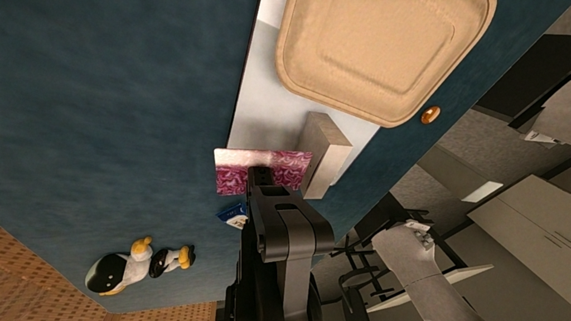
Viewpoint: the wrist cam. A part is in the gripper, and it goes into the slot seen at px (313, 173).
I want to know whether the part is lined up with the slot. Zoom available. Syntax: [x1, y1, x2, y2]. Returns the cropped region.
[230, 80, 410, 260]
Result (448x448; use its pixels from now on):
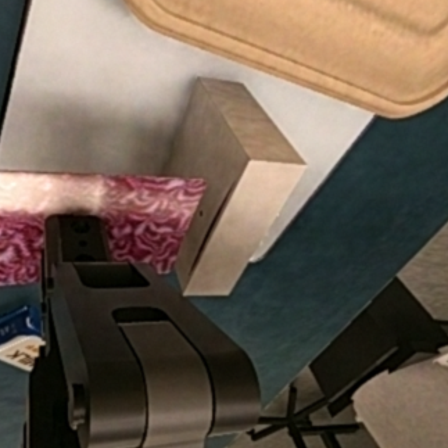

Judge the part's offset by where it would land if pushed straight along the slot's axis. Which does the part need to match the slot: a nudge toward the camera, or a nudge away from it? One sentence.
It needs a nudge away from the camera.

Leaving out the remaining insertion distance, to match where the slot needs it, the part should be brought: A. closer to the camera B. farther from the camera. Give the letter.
B

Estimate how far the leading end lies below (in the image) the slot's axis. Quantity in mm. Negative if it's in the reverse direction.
-0.6

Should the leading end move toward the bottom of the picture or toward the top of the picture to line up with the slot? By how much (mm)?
0.6 mm down

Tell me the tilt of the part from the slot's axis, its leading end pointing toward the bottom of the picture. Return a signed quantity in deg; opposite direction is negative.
-2

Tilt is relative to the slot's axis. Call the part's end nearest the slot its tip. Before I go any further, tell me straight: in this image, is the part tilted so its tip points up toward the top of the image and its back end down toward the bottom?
Yes

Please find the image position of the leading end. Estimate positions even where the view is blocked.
(187, 229)

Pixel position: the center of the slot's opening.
(208, 232)

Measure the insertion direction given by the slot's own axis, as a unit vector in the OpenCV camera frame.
[0.96, 0.05, 0.29]

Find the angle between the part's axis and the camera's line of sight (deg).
66

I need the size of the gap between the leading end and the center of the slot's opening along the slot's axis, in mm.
19.8

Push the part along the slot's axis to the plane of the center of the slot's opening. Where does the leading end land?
(229, 231)
